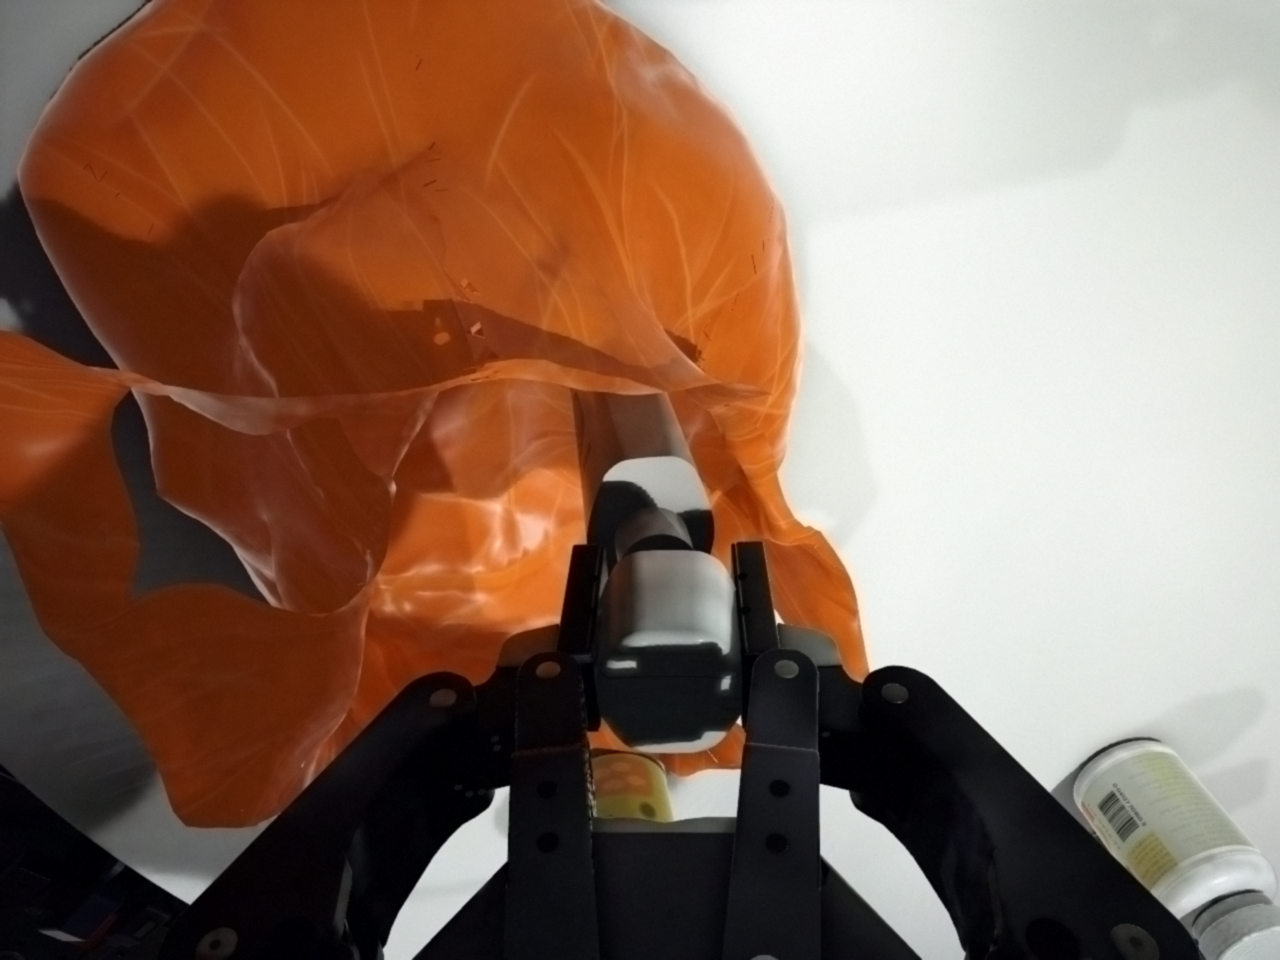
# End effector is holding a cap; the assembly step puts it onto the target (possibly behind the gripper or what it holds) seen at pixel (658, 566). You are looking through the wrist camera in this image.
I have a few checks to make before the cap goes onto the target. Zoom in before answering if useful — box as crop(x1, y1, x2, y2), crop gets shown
crop(510, 440, 790, 720)
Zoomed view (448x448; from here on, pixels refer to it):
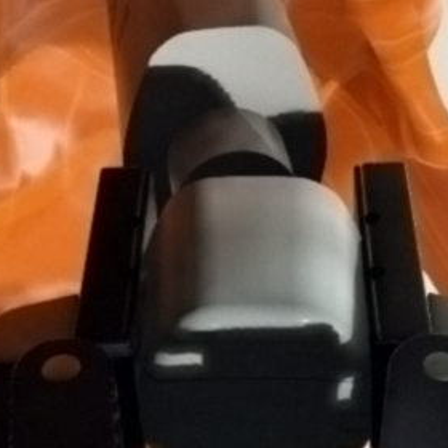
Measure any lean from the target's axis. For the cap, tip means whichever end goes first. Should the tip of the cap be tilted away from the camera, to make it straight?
Yes
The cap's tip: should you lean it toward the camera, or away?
away
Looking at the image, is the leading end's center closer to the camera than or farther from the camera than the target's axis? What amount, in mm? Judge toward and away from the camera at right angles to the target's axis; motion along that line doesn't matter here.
2.6 mm farther
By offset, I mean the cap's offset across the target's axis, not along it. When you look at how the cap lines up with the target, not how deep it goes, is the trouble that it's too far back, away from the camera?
Yes
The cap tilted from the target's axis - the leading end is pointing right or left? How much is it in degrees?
11° right
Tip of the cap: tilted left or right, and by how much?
Right by 11°
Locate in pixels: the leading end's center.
(255, 281)
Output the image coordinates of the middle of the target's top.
(237, 202)
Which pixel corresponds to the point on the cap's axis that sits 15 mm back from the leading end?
(256, 378)
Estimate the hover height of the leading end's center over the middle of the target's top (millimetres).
14.6
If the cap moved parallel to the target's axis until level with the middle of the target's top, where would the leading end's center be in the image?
(239, 216)
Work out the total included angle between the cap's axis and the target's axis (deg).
17
